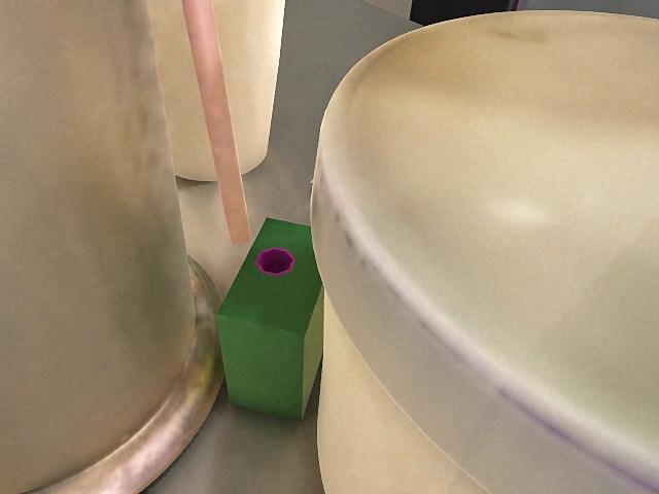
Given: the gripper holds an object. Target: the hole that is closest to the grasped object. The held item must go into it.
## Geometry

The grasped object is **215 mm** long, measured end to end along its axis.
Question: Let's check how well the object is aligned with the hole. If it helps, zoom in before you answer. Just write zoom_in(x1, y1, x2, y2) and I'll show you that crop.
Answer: zoom_in(150, 140, 320, 310)
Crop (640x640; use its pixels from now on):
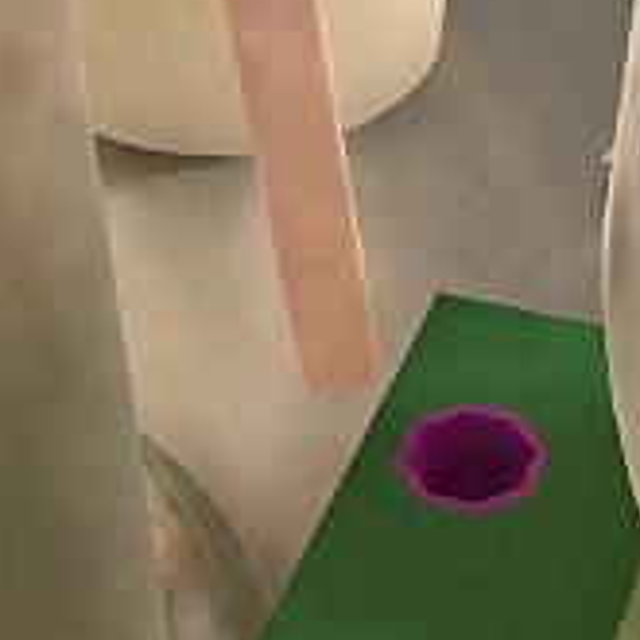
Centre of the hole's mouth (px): (471, 456)
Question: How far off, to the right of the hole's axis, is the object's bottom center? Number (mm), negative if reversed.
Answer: -9.0
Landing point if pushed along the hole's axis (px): (345, 433)
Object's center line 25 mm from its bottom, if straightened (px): (313, 80)
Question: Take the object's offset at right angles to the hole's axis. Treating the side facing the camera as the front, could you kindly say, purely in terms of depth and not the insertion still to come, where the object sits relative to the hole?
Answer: Behind it
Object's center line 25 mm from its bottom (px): (286, 80)
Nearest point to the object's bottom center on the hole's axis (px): (469, 395)
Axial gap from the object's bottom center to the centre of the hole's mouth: 6.3 mm
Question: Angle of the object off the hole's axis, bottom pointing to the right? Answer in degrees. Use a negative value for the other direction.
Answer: 4
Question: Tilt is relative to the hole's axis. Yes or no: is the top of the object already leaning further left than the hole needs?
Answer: yes
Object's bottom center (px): (340, 371)
